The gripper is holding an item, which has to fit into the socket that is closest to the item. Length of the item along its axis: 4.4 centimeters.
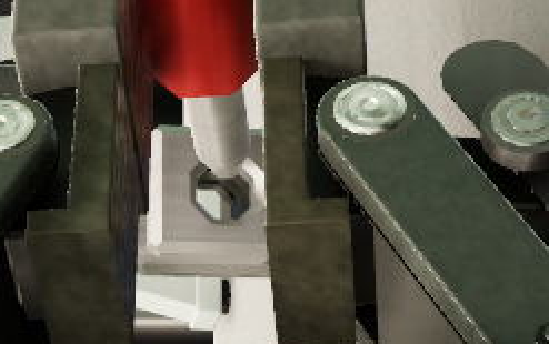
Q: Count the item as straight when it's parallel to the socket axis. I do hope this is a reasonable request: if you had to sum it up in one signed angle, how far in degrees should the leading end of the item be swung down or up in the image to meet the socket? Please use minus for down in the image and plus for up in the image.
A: +13°
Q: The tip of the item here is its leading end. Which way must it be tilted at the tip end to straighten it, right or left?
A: left
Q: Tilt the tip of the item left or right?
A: Left
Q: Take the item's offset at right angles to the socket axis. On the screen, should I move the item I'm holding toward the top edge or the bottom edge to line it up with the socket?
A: bottom
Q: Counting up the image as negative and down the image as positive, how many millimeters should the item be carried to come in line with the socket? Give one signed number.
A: +1.5 mm
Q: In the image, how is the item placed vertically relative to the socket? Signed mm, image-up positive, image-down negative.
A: +1.5 mm
